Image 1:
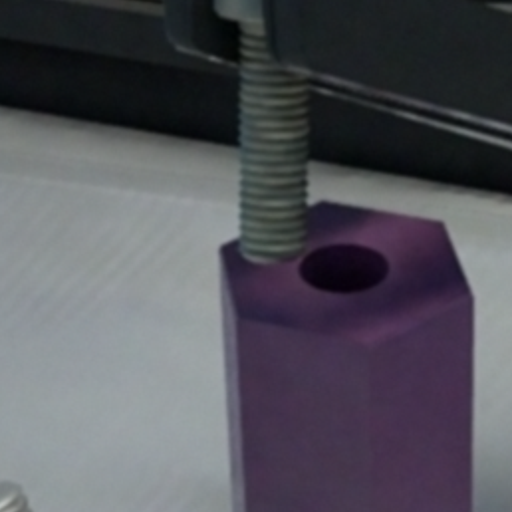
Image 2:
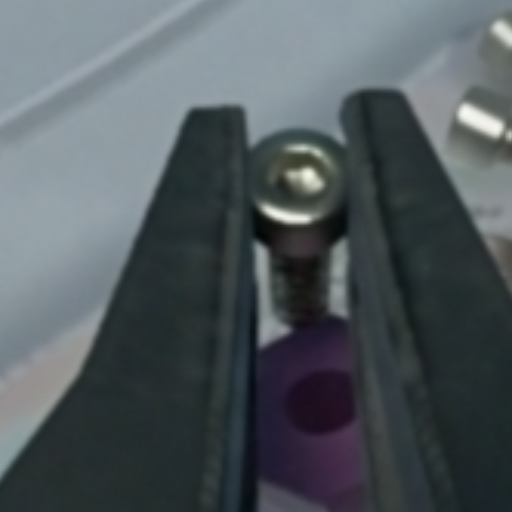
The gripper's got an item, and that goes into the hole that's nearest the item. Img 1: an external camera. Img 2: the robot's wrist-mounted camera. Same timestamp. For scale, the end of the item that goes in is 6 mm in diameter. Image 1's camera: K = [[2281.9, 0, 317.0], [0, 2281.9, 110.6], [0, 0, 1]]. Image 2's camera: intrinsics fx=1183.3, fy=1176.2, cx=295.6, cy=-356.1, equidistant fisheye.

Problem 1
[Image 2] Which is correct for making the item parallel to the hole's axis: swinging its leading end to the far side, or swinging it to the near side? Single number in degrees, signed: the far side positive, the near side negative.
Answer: -17
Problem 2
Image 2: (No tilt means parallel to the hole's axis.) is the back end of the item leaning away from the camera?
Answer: no
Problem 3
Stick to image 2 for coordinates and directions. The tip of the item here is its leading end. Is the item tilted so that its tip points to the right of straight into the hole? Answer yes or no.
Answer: no
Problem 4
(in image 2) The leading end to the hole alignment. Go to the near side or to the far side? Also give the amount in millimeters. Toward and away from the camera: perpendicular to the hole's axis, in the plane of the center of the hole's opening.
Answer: 8.7 mm to the near side
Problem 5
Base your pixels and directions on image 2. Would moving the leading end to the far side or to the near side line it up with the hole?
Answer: Near side
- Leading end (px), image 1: (273, 257)
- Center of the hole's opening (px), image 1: (343, 268)
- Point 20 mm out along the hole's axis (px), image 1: (339, 70)
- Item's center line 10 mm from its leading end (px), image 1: (274, 142)
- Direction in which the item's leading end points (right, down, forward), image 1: [-0.01, 0.99, 0.17]
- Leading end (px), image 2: (300, 306)
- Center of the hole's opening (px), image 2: (324, 401)
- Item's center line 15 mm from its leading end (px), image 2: (299, 239)
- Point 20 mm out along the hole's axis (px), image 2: (272, 283)
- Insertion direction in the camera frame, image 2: [0.24, 0.92, 0.32]
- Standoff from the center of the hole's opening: 5.4 mm
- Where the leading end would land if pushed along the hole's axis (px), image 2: (313, 336)
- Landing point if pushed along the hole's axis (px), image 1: (275, 309)
